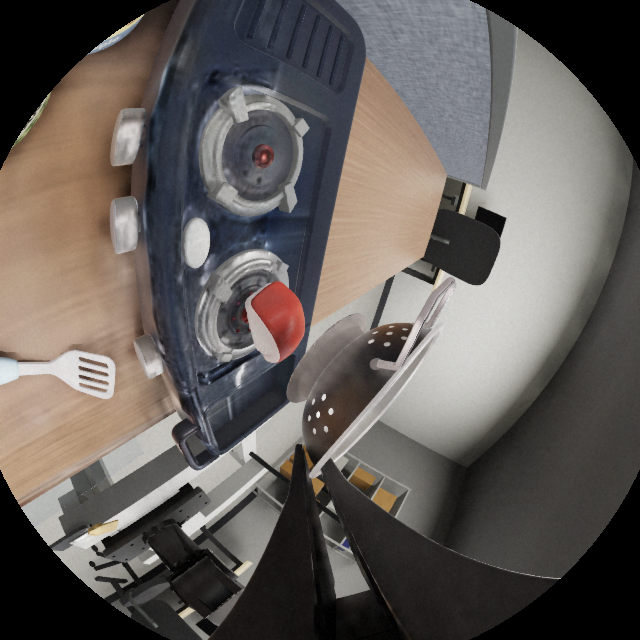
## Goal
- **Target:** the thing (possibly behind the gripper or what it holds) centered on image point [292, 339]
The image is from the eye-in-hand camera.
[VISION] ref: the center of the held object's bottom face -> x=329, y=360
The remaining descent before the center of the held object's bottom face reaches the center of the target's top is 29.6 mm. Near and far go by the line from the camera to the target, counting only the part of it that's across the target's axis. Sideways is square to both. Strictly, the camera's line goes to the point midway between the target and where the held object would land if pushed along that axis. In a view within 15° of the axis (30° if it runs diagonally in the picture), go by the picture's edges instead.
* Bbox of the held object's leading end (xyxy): [285, 312, 365, 401]
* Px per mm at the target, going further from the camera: 0.8
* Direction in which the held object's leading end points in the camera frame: [-0.70, -0.55, 0.46]
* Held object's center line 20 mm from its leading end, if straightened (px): x=360, y=378
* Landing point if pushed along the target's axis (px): x=287, y=335
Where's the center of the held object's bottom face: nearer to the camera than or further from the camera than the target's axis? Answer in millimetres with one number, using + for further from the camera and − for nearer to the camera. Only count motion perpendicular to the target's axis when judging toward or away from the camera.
-8.0
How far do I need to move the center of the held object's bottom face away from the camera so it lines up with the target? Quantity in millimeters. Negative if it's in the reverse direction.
8.0
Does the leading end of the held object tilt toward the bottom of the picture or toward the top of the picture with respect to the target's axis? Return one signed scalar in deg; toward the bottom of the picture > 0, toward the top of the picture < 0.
-9
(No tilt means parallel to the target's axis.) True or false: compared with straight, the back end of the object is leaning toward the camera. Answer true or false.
true
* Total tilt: 10°
